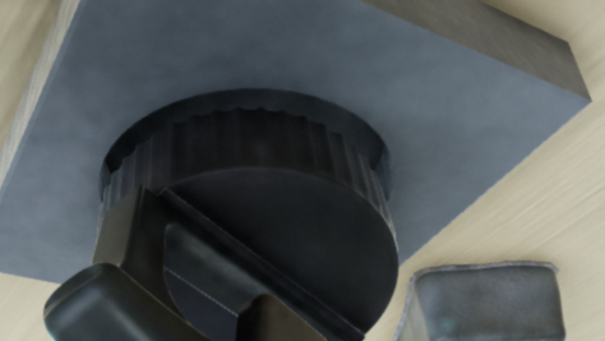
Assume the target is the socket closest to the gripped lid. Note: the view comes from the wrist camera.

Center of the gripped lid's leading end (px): (244, 225)
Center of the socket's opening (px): (249, 193)
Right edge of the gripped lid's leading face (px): (384, 216)
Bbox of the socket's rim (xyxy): [98, 88, 393, 271]
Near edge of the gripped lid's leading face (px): (236, 105)
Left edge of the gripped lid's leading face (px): (101, 234)
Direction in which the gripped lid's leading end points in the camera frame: [-0.10, -0.66, 0.74]
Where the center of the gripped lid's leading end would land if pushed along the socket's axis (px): (243, 195)

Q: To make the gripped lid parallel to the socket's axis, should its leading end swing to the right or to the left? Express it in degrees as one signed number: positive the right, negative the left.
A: 0

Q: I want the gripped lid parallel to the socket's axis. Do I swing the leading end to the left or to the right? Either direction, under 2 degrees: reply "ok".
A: ok

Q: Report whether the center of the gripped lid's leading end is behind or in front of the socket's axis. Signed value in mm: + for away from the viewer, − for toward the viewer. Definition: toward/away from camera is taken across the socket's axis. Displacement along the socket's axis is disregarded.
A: +0.9

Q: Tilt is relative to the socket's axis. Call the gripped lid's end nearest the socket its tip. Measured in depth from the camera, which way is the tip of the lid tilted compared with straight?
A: Away from the camera

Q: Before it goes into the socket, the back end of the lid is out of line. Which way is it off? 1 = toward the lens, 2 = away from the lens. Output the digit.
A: 1
